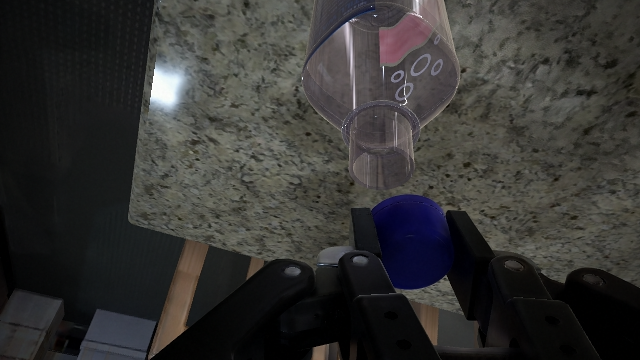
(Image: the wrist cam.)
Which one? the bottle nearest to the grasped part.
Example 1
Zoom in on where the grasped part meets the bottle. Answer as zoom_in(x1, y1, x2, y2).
zoom_in(270, 90, 510, 330)
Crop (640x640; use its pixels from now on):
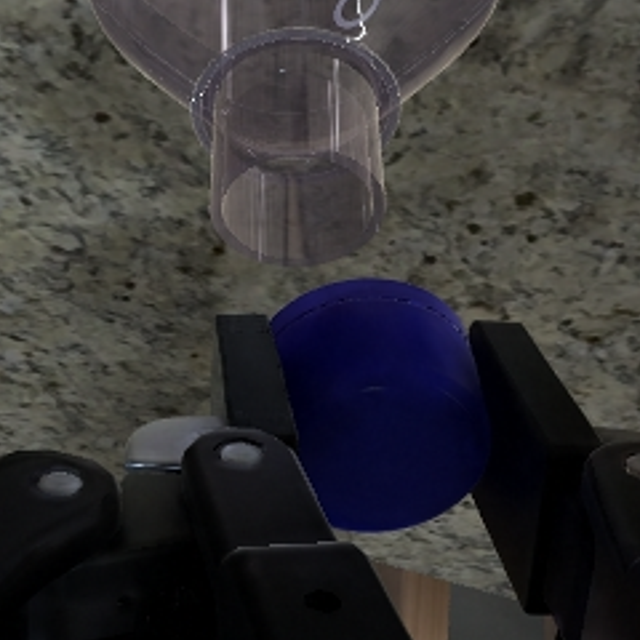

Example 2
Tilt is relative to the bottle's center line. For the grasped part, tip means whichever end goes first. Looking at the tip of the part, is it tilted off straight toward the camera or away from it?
Away

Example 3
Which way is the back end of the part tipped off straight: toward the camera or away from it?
The back end is tipped toward the camera.

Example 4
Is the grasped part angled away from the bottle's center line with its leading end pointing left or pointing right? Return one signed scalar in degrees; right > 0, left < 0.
-5

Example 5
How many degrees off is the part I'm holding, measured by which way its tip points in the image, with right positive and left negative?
-5°

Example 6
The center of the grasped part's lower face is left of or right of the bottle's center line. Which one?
right

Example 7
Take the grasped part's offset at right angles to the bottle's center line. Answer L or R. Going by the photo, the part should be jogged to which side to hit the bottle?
L

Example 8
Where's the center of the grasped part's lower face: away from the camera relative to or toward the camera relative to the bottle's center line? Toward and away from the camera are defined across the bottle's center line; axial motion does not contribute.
away

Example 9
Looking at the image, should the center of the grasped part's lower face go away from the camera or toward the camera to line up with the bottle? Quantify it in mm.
toward, 10.2 mm

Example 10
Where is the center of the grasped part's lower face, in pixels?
(359, 362)

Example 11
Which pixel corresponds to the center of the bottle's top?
(296, 210)

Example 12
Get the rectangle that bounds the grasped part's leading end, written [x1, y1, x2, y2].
[251, 276, 468, 439]

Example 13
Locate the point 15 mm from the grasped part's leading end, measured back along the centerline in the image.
(374, 439)

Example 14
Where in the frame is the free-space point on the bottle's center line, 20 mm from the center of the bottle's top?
(299, 319)

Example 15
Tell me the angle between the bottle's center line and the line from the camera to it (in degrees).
47 degrees

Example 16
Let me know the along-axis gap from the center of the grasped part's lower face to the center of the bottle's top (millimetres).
19.8 mm

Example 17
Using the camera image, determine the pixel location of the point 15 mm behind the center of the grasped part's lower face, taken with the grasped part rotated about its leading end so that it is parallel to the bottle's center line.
(365, 455)

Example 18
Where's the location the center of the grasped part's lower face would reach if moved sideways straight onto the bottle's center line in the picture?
(299, 318)

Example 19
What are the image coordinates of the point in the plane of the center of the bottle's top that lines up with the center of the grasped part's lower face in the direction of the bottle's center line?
(352, 254)

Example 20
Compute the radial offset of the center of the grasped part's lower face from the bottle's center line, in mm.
12.9 mm
